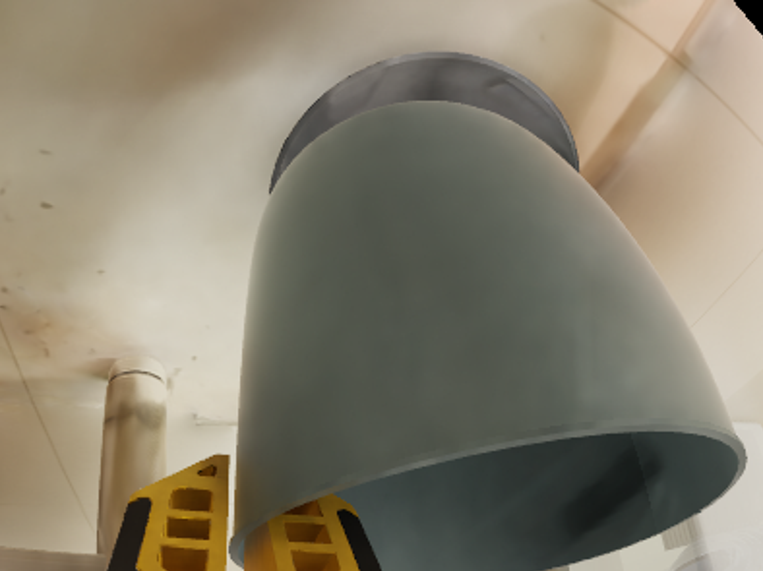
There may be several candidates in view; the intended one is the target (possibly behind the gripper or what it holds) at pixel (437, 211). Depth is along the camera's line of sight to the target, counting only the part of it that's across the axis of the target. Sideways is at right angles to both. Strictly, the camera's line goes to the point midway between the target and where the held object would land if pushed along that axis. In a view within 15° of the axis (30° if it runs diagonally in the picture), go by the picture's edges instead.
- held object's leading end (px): [420, 242]
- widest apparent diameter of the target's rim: 306 px
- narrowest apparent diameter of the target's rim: 251 px
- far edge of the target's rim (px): [481, 302]
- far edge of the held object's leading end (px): [465, 326]
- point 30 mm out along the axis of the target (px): [458, 247]
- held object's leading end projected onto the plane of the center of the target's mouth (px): [404, 211]

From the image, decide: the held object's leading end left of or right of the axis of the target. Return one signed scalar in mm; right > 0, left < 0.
-15.9

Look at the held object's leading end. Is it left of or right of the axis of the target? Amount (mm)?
left, 15.9 mm

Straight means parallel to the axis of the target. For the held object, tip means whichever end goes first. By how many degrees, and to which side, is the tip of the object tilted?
5° to the right

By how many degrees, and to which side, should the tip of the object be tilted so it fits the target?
5° to the left
